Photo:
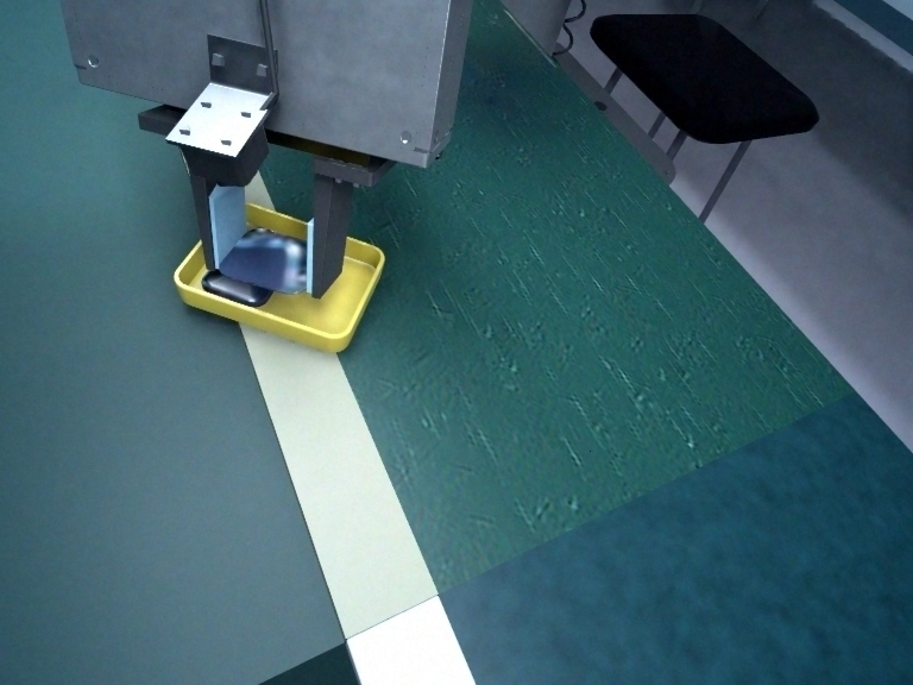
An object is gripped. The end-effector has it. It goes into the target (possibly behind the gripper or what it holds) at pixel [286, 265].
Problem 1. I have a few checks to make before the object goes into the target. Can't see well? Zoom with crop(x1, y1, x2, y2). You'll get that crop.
crop(0, 50, 440, 490)
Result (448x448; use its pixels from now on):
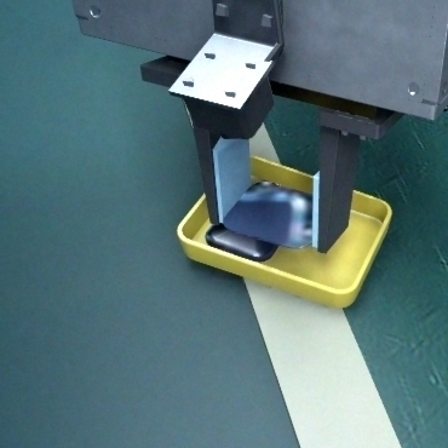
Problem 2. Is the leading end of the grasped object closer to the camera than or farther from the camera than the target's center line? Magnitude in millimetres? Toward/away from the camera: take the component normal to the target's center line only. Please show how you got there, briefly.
Leading end at [280, 216], target at [291, 219]
Gap along the axis ≈ 10.5 mm
Pushed straight in, it lands at [280, 230]
Its miss has a component of 10.5 px closer to the camera
Scale that way ≈ 1.44 px/mm
Offset = 10.5 / 1.44 = 7.3 mm
Answer: 7.3 mm closer
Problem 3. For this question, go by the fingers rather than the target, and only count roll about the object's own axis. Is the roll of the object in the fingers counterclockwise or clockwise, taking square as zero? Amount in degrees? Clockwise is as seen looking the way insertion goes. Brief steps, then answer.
Across its leading end, its midline runs from [238, 204] to [322, 227]
Square in the fingers, that would run from [238, 205] to [322, 226]
So it's rolled about 2° clockwise
Answer: 2° clockwise
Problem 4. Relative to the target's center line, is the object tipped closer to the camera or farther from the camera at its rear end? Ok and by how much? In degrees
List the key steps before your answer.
If it were straight, the object would be seen about 43° from end-on
It's seen about 47° from end-on
Its rear end leans 47 - 43 = 4° farther from the camera, so its leading end points closer to the camera
Answer: 4° farther
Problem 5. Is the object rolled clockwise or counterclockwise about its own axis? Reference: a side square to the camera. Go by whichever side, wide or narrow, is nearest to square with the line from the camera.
Clockwise
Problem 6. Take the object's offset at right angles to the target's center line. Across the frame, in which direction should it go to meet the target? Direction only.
right
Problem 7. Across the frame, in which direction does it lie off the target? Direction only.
left
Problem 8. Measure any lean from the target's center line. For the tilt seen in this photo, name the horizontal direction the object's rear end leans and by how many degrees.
Left, 7°
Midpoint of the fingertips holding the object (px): [281, 222]
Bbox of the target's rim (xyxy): [175, 153, 391, 294]
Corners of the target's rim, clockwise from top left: [240, 153], [391, 205], [348, 294], [175, 235]
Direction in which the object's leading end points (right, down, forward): [-0.09, 0.62, 0.78]
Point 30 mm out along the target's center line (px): [289, 177]
